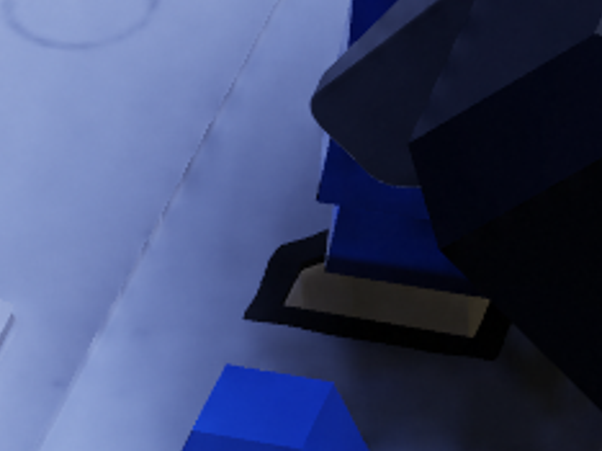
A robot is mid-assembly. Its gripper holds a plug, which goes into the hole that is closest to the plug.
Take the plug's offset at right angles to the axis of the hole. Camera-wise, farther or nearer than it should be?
Nearer
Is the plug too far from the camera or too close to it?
Too close to the camera, by 2 mm.
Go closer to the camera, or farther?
Farther.
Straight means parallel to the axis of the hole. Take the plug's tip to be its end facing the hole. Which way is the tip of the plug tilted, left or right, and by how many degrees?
Left, 10.7 degrees
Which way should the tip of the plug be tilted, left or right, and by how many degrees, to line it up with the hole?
Right, 10.7 degrees
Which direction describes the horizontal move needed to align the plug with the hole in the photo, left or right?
Left
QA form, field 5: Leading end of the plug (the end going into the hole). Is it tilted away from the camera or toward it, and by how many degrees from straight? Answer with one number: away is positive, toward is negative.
6.1°
